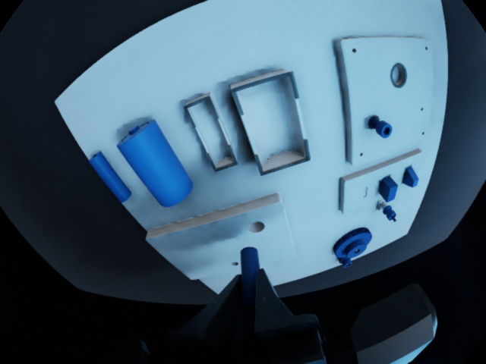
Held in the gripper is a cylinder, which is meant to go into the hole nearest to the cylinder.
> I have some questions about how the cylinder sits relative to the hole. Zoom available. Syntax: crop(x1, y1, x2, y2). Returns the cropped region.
crop(190, 170, 330, 310)
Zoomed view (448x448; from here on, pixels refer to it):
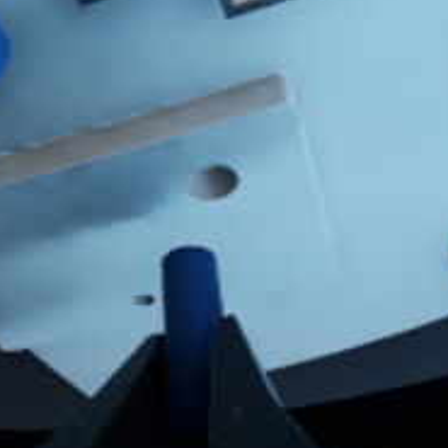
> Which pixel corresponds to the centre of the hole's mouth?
[211, 183]
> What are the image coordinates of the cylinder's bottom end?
[188, 261]
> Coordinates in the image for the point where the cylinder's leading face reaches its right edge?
[216, 258]
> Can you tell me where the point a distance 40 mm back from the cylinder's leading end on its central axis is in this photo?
[200, 387]
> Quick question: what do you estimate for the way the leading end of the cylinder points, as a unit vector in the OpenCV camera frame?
[-0.05, -0.53, 0.85]
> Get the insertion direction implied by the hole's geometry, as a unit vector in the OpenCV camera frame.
[-0.08, -0.59, 0.80]
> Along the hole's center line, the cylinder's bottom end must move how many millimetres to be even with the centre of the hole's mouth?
26.3 mm
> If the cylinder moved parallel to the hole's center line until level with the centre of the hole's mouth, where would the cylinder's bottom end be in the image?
[179, 191]
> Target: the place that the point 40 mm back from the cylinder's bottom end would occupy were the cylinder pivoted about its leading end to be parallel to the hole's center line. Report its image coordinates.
[205, 392]
